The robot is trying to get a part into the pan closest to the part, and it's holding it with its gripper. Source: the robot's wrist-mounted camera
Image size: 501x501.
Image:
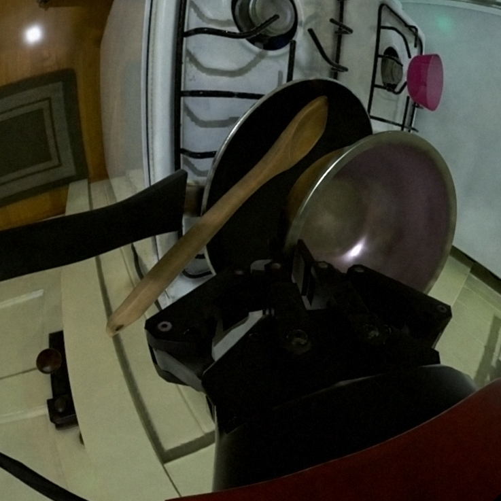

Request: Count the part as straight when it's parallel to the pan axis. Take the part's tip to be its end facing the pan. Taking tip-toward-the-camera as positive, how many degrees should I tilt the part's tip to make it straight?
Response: 25 degrees
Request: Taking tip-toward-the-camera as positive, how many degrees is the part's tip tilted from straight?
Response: -25 degrees
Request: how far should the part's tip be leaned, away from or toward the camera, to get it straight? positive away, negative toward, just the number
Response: -25°
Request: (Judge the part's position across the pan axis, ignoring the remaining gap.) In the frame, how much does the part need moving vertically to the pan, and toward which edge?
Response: 4.7 mm, toward the top edge
